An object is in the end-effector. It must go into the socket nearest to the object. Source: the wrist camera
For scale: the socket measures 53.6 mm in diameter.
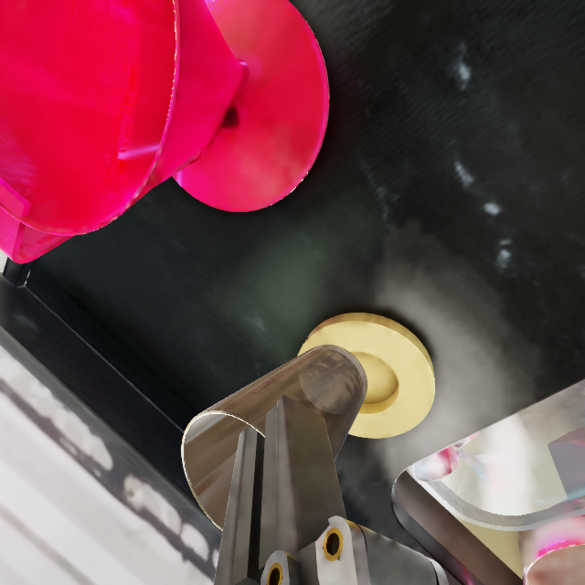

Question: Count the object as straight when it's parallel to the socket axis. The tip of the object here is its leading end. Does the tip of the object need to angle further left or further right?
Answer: Further left

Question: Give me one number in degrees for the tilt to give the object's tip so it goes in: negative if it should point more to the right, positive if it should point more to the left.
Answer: +12.2°

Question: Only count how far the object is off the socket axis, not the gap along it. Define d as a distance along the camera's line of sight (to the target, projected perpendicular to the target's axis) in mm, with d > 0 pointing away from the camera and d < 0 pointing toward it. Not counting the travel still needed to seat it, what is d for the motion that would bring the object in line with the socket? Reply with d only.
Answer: 3.8

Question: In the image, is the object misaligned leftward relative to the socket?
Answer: Yes

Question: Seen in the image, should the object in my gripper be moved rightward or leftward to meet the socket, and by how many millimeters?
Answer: Rightward, 19.5 mm

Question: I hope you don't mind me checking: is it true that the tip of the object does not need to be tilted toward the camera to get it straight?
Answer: No

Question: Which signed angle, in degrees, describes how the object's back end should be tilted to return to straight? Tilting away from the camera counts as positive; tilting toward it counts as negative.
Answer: +7.0°
